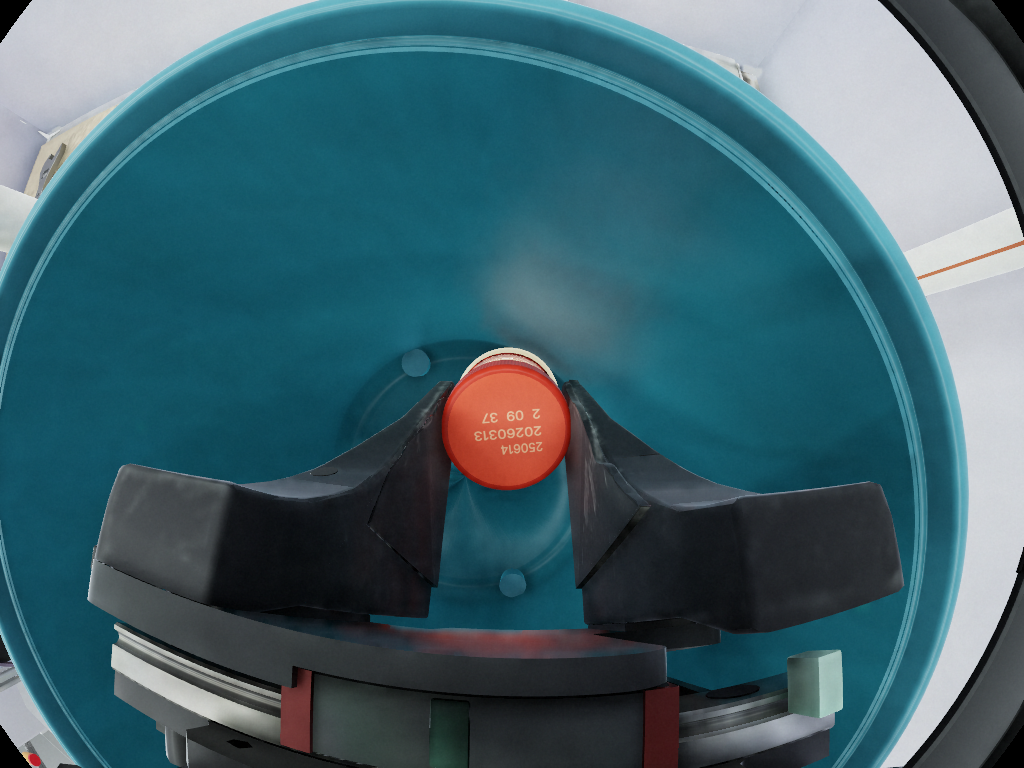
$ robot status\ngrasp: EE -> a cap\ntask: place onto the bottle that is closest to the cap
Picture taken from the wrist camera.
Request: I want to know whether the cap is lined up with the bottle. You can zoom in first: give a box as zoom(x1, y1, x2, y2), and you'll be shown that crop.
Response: zoom(360, 310, 580, 530)
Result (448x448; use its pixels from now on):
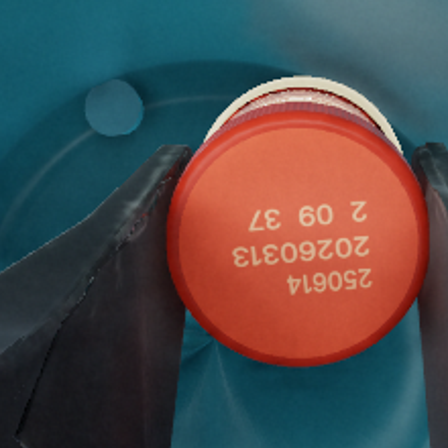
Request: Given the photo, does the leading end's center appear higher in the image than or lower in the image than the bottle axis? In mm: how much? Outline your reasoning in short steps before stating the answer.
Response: Leading end at (298, 226), bottle at (299, 187)
Gap along the axis ≈ 26.0 mm
Pushed straight on, it lands at (299, 220)
Its miss has a component of 32.1 px toward the bottom of the picture
Scale that way ≈ 5.32 px/mm
Offset = 32.1 / 5.32 = 6.0 mm
So: lower, 6.0 mm
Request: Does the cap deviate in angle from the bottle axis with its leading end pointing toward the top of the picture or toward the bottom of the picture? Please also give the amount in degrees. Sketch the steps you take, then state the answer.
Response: Leading end at (298, 226)
10 mm back along its center line: (298, 244)
If it were straight, that would be at (297, 230)
The difference has a component of 14.0 px toward the bottom of the picture
At about 6.81 px/mm, that's 14.0 / 6.81 = 2.1 mm
Its rear end leans asin(2.1 / 10) = 12° that way, so its leading end points toward the top of the picture
So: up, 12°
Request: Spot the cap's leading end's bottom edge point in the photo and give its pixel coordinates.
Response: (298, 343)
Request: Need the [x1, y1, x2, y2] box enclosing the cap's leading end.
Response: [173, 101, 423, 343]
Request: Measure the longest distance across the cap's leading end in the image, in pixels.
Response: 251 px
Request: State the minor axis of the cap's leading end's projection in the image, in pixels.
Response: 241 px
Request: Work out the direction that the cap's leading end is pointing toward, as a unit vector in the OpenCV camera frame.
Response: [-0.02, -0.17, 0.99]
